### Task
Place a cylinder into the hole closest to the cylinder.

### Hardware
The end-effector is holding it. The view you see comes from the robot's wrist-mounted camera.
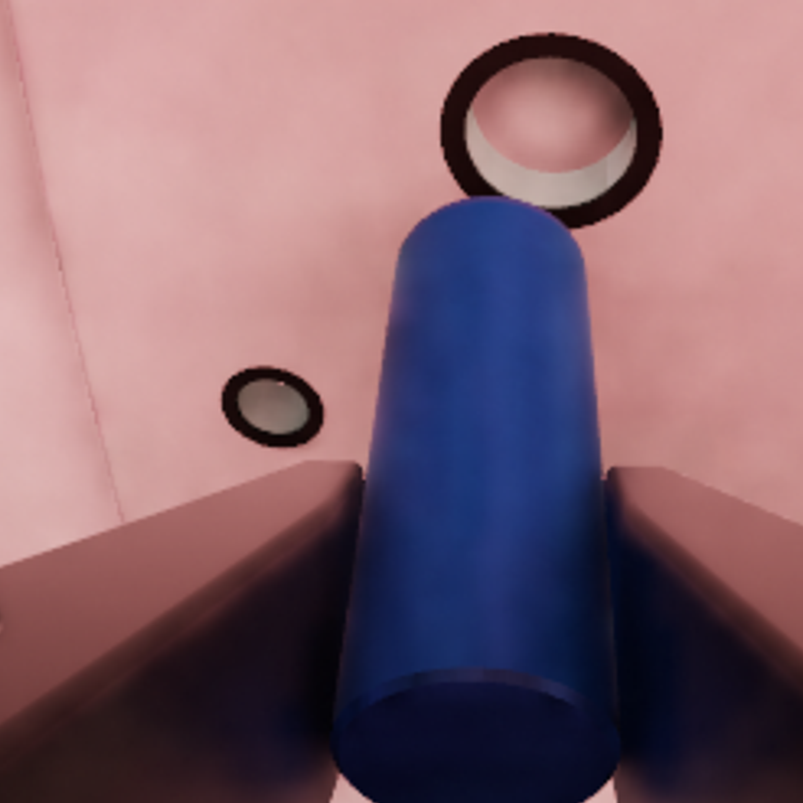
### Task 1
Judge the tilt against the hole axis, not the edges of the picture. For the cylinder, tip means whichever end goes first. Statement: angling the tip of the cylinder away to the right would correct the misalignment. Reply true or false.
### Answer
true

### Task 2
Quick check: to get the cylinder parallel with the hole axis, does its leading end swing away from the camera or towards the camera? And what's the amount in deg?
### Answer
0.3 degrees towards

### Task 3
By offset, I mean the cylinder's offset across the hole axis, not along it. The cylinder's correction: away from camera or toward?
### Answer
Toward the camera.

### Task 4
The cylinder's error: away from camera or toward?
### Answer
Away from the camera.

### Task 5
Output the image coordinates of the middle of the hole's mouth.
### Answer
[550, 136]

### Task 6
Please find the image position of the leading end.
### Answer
[490, 275]

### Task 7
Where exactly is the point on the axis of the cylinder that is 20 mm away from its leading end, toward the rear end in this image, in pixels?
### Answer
[486, 428]

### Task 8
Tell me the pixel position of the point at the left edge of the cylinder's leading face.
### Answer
[395, 268]

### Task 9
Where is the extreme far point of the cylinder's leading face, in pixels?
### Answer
[483, 351]

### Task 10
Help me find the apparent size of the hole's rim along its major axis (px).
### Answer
172

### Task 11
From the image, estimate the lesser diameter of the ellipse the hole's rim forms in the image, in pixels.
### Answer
152

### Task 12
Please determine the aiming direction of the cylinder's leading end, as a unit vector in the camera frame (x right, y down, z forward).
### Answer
[0.05, -0.57, 0.82]

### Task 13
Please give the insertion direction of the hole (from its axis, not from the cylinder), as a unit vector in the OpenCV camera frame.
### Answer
[0.11, -0.57, 0.82]

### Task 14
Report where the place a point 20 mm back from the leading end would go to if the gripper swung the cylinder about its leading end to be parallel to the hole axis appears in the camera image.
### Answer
[469, 427]

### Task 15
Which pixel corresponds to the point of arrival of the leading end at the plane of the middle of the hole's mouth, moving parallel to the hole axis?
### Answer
[506, 156]
